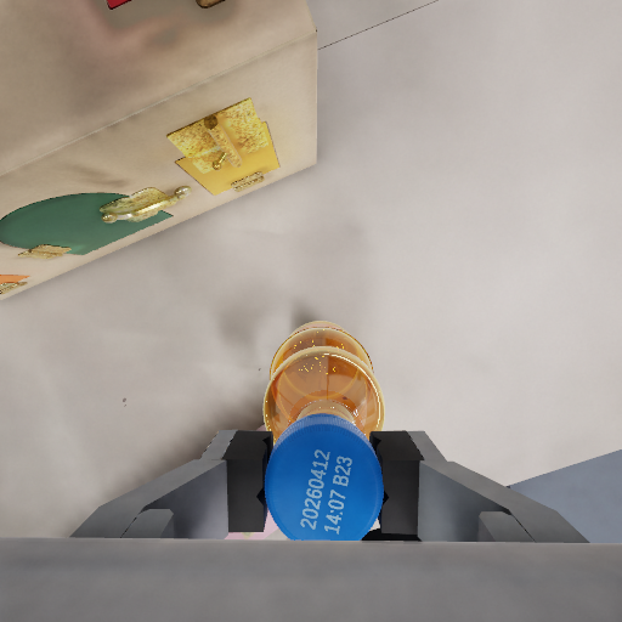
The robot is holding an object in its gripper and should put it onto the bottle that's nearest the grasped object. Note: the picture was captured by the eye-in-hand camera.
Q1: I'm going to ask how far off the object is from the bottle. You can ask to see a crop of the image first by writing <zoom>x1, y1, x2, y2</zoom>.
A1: <zoom>190, 300, 450, 560</zoom>
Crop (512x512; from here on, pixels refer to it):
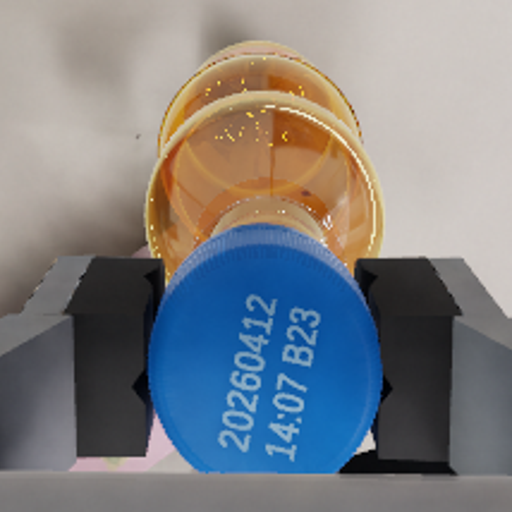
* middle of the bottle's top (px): [268, 283]
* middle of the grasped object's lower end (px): [262, 327]
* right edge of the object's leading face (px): [364, 322]
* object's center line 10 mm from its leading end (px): [263, 357]
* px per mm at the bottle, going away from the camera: 5.0
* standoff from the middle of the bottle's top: 32 mm
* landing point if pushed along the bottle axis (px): [258, 226]
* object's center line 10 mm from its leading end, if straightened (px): [264, 376]
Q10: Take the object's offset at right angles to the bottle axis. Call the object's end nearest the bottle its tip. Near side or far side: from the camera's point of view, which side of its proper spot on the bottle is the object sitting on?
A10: Near side
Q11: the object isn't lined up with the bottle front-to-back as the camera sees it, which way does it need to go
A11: back, away from the camera
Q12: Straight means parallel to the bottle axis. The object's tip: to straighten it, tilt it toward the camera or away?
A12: Toward, by 13°.
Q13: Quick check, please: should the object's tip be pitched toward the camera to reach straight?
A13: Yes
